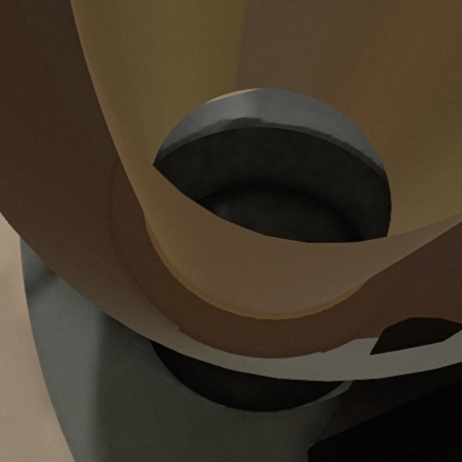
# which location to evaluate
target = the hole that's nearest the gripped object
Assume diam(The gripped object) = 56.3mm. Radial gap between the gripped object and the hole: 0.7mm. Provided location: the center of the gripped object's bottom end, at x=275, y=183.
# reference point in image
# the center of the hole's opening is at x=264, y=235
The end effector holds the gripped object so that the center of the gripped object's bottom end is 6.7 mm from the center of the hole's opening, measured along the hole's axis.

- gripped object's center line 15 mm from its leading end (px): x=292, y=131
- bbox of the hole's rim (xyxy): [105, 127, 419, 411]
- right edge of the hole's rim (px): x=418, y=248
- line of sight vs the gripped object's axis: 28°
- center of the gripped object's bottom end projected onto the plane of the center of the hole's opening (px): x=272, y=207
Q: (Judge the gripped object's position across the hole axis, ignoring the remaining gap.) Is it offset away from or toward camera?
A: Away
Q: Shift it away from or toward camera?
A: Toward
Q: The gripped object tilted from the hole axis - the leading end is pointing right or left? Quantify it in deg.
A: left, 5°
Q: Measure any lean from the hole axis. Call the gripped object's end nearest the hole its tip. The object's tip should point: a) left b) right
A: b
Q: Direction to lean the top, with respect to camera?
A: Away from the camera.
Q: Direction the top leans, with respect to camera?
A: Toward the camera.
